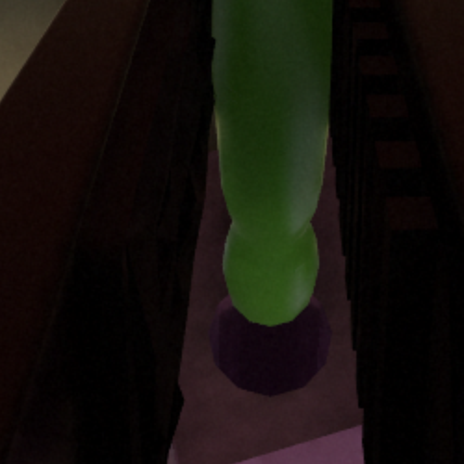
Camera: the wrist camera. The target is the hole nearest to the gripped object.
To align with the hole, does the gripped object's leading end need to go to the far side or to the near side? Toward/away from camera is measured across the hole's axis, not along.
Near side
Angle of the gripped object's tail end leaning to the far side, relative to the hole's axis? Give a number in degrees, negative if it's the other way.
0
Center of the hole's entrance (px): (270, 332)
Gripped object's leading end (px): (270, 290)
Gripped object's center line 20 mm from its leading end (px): (272, 158)
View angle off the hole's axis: 32°
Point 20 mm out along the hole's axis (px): (275, 201)
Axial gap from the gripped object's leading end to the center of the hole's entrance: 0.3 mm
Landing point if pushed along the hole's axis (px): (270, 292)
